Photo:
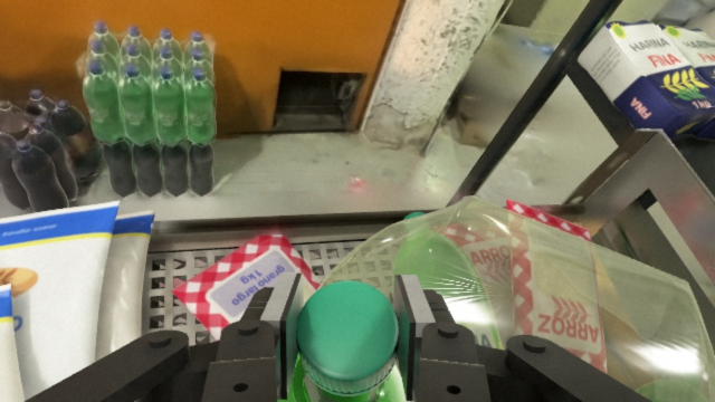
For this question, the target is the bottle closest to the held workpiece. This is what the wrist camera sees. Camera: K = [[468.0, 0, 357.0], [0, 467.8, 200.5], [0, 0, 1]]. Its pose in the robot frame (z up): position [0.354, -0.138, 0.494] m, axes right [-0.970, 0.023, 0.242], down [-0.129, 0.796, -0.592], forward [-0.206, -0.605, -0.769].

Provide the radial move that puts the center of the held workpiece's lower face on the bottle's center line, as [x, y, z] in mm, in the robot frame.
[-2.1, 5.3, 0.0]
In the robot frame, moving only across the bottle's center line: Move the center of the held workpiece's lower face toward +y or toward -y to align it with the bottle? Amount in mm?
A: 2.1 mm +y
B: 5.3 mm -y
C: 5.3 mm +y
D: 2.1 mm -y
C
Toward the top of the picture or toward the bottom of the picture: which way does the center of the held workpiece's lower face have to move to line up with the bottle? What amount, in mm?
5.2 mm down
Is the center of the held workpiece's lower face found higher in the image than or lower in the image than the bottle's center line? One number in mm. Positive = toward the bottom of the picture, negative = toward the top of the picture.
-5.2
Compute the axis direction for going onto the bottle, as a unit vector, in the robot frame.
[0.00, 0.00, -1.00]
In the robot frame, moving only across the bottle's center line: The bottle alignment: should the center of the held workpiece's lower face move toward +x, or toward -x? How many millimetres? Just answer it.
2.1 mm -x
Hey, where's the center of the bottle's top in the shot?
(349, 369)
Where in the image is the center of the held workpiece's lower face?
(348, 344)
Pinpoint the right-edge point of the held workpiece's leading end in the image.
(398, 344)
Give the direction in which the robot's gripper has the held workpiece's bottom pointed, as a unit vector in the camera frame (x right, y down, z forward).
[0.01, 0.57, 0.82]
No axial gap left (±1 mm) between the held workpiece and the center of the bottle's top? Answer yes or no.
no
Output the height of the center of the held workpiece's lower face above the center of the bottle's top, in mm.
8.1
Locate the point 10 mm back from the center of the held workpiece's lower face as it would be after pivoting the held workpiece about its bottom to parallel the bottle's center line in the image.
(356, 332)
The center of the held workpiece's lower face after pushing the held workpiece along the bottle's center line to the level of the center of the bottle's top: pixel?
(343, 353)
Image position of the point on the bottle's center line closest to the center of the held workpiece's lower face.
(355, 361)
